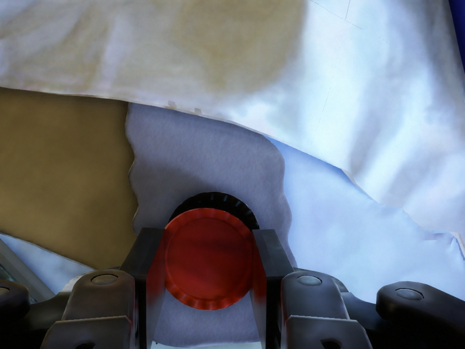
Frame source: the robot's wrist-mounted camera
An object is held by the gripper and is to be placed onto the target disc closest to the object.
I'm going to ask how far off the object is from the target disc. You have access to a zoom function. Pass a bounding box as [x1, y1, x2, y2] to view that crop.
[130, 139, 340, 349]
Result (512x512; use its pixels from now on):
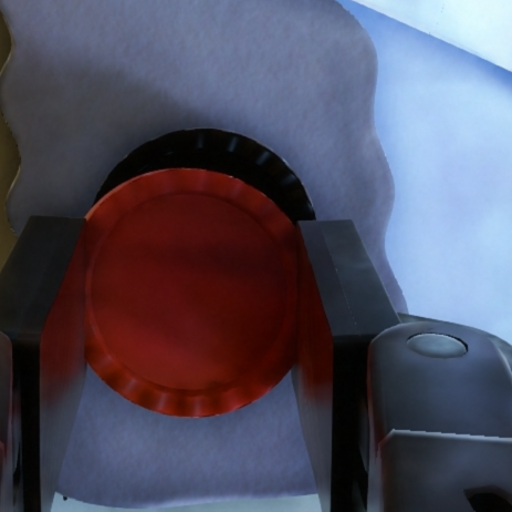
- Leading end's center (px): (185, 286)
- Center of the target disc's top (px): (203, 244)
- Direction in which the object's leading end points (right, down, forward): [-0.05, 0.04, 1.00]

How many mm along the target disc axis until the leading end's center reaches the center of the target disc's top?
Can't tell exactly when looking along the axis: probably 0 to 11 mm. A side view would help.
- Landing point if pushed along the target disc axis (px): (185, 279)
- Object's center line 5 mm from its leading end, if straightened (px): (184, 296)

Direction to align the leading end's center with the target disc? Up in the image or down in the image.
Up

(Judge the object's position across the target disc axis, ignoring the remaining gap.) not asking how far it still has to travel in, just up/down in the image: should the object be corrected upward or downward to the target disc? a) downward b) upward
b

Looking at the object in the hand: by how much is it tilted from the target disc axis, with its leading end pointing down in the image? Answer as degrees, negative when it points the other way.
5

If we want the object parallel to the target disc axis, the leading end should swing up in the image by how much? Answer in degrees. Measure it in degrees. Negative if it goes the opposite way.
5
